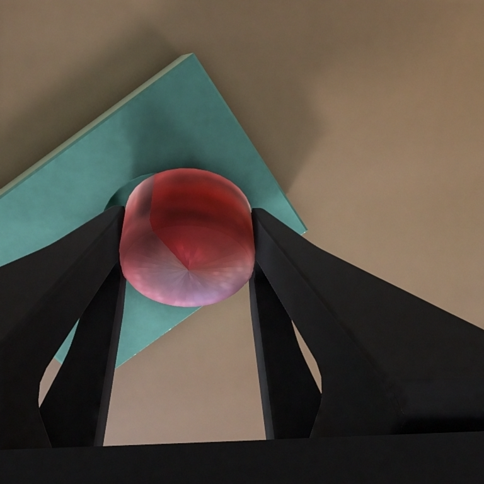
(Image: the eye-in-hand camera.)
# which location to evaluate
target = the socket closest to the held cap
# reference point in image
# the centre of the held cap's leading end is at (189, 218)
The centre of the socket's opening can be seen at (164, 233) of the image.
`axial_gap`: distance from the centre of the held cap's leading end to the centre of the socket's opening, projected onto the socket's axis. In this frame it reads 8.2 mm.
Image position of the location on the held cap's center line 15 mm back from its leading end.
(189, 263)

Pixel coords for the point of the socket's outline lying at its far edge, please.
(180, 286)

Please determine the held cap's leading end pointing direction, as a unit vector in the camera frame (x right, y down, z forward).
[-0.07, -0.73, 0.68]

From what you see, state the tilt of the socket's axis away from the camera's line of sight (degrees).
20°

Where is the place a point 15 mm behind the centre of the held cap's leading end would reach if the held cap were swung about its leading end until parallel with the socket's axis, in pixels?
(197, 238)

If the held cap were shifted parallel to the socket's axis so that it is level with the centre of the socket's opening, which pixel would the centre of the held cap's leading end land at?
(185, 209)

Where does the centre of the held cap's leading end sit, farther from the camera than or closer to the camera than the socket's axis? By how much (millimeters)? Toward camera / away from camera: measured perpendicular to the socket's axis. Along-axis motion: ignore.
closer, 4.9 mm

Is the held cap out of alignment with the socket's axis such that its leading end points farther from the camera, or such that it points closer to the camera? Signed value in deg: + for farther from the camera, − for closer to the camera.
-24

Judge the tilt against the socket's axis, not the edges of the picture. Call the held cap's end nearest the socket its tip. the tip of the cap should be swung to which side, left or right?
left

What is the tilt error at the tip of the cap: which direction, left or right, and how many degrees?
Right, 13°

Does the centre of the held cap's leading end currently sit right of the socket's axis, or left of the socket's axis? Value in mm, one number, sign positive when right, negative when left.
7.5

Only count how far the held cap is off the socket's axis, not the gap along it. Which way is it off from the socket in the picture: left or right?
Right

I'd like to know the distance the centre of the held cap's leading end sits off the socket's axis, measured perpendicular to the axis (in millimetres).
9.0 mm
